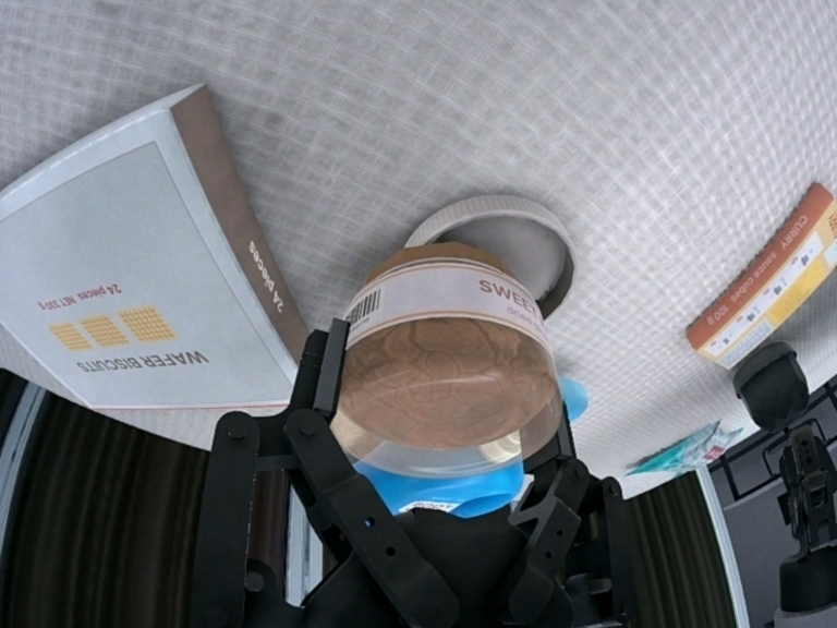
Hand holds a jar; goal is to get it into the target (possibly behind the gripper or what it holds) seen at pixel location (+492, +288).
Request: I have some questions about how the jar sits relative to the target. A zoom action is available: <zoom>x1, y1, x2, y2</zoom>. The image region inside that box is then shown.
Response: <zoom>220, 0, 720, 500</zoom>
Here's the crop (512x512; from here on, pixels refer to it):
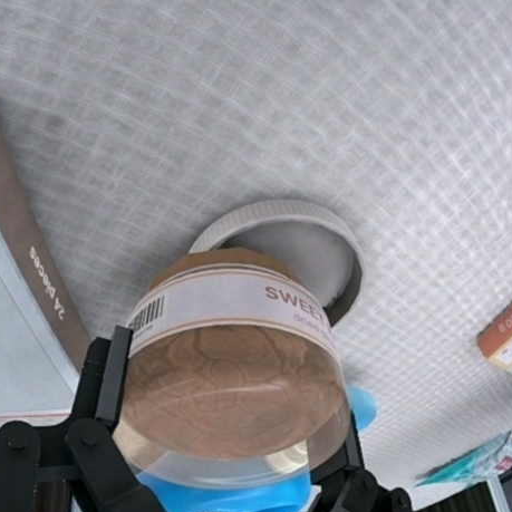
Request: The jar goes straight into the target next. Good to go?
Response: Not yet. Tilt the jar's back end 2.8° right and 4.3° to the far side, pivoting on its leading end. Shift the jar 24.7 mm right and 3.2 mm to the near side. Then guide it straight in.
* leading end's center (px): [226, 320]
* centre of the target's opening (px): [278, 295]
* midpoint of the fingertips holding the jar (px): [230, 363]
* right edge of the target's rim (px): [362, 278]
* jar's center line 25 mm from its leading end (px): [228, 364]
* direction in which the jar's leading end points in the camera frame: [0.01, -0.69, 0.72]
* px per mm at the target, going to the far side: 1.6
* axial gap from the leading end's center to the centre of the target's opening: 5.6 mm
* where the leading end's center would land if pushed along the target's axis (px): [225, 311]
